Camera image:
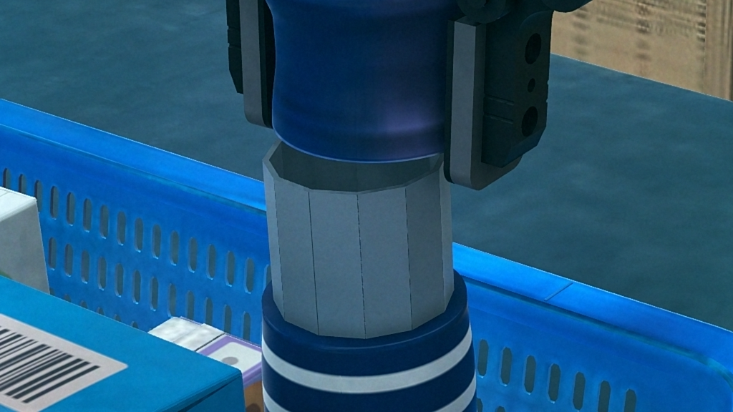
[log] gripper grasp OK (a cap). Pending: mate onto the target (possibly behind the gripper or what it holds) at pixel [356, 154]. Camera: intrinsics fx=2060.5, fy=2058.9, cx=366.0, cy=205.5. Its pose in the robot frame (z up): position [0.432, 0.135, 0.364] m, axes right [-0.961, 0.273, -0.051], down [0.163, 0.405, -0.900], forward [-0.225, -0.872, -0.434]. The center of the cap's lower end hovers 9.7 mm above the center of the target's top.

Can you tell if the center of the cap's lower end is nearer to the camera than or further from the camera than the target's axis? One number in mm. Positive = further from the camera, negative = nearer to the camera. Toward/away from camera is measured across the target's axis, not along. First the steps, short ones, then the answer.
Leading end at (380, 116), target at (356, 154)
Gap along the axis ≈ 9.7 mm
Pushed straight on, it lands at (383, 157)
Its miss has a component of 4.5 px nearer to the camera
Scale that way ≈ 1.89 px/mm
Offset = 4.5 / 1.89 = 2.4 mm
Answer: -2.4

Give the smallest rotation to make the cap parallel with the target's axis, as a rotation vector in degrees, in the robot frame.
[1, 1, 0]

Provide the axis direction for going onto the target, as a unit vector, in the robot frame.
[0.00, 0.00, -1.00]

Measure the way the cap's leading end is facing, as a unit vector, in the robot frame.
[0.01, -0.01, -1.00]

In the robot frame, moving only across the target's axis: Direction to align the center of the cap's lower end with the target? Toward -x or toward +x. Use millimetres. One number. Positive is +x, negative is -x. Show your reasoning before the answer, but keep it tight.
Move to the right ≈ -5.8 mm, along [-0.97, 0.25, 0.00]
Move further from the camera ≈ 2.4 mm, along [-0.25, -0.97, 0.00]
x: -5.8 × -0.97 + 2.4 × -0.25 = 5.0 mm
Answer: 5.0

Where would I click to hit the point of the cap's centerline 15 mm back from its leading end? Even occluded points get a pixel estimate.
(378, 52)

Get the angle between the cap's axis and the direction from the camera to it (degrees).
66°

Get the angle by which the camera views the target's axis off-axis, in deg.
66°

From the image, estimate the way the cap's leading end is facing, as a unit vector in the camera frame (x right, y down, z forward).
[0.04, 0.90, 0.44]
